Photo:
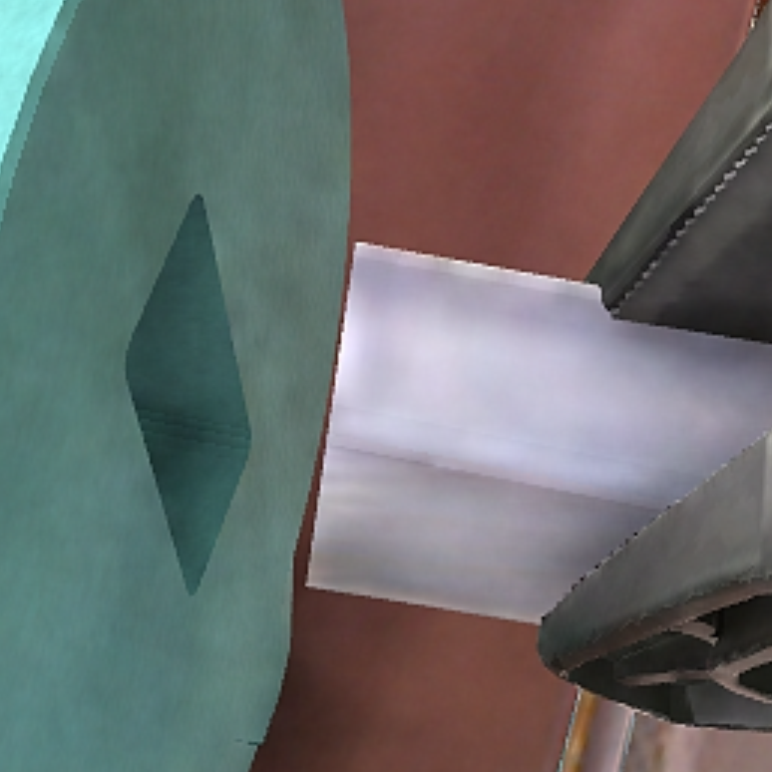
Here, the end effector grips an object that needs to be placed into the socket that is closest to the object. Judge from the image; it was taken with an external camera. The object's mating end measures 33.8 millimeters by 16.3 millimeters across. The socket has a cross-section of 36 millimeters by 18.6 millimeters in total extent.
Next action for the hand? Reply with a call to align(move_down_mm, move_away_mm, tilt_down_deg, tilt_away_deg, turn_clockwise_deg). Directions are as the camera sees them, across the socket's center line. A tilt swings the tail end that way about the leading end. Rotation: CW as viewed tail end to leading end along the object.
align(0.3, 2.7, 2, -13, 9)
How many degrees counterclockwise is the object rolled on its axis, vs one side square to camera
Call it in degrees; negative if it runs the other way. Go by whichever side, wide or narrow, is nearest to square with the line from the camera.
-25
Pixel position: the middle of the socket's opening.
[195, 407]
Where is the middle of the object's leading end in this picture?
[328, 428]
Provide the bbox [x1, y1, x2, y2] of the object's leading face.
[305, 231, 357, 593]
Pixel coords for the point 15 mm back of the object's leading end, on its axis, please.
[527, 455]
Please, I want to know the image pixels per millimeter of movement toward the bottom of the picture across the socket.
11.7
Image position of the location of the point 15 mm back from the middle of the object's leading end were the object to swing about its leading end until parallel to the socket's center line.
[525, 463]
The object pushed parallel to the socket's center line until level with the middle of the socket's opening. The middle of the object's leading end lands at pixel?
[186, 402]
